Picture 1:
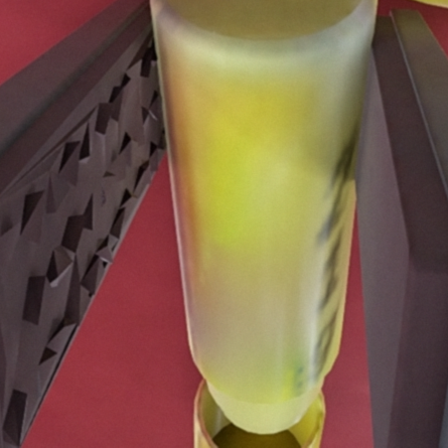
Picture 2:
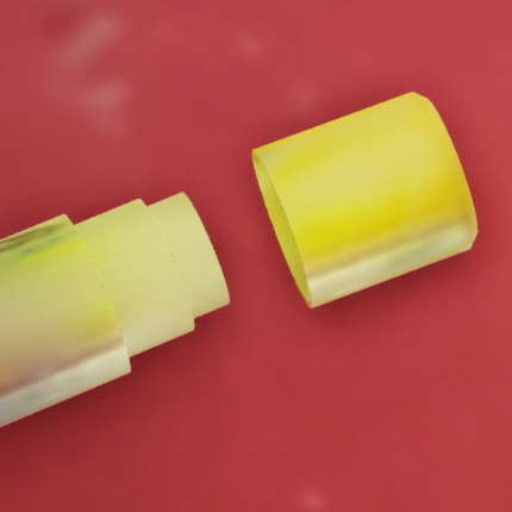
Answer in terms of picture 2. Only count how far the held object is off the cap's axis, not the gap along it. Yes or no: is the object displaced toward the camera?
Yes
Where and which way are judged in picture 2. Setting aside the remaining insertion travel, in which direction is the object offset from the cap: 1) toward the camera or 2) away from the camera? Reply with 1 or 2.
1
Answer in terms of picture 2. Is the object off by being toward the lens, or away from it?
Toward the lens, 1.8 mm.
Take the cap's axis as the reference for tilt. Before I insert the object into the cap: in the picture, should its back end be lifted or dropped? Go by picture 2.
Lifted
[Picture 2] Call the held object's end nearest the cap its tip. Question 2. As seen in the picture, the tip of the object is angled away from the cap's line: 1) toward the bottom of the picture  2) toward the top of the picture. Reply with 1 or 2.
2
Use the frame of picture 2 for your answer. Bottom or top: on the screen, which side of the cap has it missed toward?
top
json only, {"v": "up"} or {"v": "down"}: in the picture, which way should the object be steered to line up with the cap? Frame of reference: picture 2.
{"v": "down"}
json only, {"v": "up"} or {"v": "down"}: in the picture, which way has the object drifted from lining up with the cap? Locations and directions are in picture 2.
{"v": "up"}
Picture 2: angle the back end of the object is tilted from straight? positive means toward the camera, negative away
+2°
